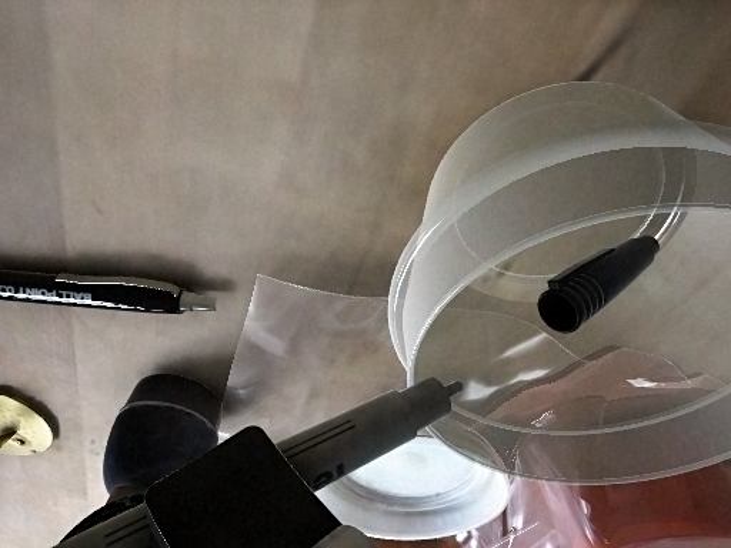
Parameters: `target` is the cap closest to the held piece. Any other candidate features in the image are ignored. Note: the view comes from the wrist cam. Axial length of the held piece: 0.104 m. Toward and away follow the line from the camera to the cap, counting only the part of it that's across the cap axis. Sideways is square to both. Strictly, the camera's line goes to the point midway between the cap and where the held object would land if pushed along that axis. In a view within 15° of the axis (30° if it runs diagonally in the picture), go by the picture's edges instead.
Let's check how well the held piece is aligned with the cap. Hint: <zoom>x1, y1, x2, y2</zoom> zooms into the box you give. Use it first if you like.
<zoom>320, 200, 650, 530</zoom>
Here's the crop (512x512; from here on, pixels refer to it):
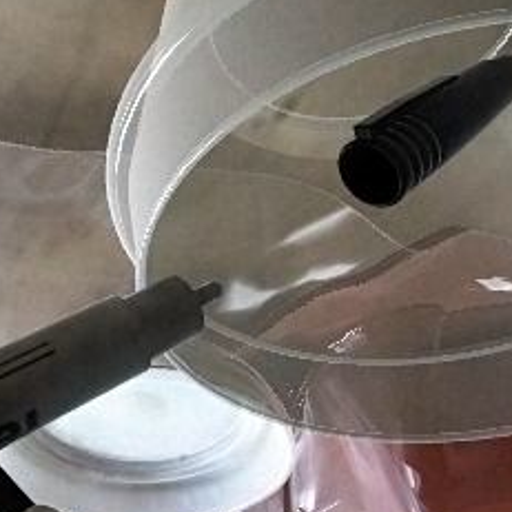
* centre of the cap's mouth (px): [369, 174]
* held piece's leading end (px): [221, 286]
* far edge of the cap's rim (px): [349, 189]
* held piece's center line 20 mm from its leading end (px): [108, 342]
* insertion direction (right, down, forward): [0.75, -0.37, 0.55]
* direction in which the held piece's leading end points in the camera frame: [0.84, -0.28, 0.46]
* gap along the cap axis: 35.7 mm
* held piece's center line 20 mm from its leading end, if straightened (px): [123, 359]
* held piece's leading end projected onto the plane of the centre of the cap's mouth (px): [358, 185]
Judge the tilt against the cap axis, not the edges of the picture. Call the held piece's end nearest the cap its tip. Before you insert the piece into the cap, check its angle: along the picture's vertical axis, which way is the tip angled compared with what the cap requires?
Down
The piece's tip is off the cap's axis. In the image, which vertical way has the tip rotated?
Down
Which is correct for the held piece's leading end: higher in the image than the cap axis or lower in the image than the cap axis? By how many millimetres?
lower, 0.3 mm
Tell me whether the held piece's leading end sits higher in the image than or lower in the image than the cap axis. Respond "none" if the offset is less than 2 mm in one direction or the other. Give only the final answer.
none
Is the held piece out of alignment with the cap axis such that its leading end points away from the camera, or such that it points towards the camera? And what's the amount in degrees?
towards, 3°
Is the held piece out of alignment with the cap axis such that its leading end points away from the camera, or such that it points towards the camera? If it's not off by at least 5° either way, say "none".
none
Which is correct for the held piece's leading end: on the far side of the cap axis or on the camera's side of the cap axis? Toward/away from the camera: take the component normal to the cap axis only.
far side
